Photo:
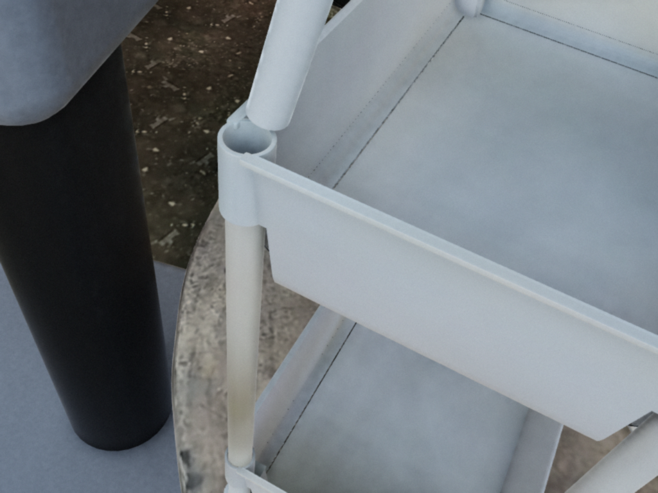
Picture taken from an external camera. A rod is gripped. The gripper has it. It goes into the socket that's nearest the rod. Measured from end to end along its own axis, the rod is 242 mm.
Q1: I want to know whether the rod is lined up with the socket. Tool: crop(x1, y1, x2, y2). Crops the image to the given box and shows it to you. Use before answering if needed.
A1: crop(190, 0, 400, 210)
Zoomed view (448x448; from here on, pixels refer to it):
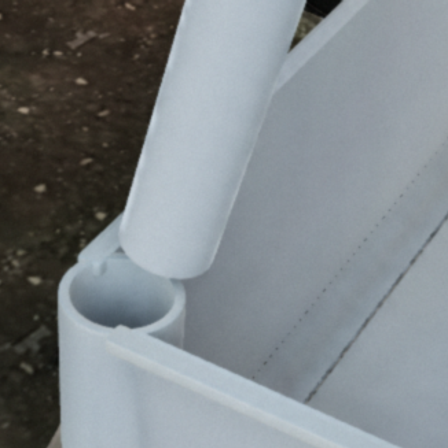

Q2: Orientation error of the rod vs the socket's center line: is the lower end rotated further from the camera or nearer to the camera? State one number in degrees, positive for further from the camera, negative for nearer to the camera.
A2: 0

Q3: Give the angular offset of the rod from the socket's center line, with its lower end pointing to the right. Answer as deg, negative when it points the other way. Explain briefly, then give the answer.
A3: Lower end at (165, 246)
30 mm back along its center line: (222, 71)
If it were straight, that would be at (175, 64)
The difference has a component of 47.5 px to the right
At about 7.7 px/mm, that's 47.5 / 7.7 = 6.2 mm
Its tail end leans asin(6.2 / 30) = 12° that way, so its lower end points to the left
=> -12

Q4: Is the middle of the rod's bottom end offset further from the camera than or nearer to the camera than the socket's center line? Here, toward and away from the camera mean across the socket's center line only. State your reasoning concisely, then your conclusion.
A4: Lower end at (165, 246), socket at (122, 292)
Gap along the axis ≈ 2.8 mm
Pushed straight in, it lands at (165, 261)
Its miss has a component of 33.4 px further from the camera
Scale that way ≈ 4.48 px/mm
Offset = 33.4 / 4.48 = 7.5 mm
=> Further

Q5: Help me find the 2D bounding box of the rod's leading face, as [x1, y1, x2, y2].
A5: [117, 214, 212, 280]

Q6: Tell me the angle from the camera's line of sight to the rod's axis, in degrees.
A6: 53

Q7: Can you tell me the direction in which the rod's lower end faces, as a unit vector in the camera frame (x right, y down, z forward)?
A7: [-0.31, 0.62, 0.72]

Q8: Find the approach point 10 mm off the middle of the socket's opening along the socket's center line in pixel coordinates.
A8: (123, 237)

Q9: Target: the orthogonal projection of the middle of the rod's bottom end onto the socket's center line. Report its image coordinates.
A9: (122, 277)

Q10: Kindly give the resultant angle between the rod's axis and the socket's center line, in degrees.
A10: 12
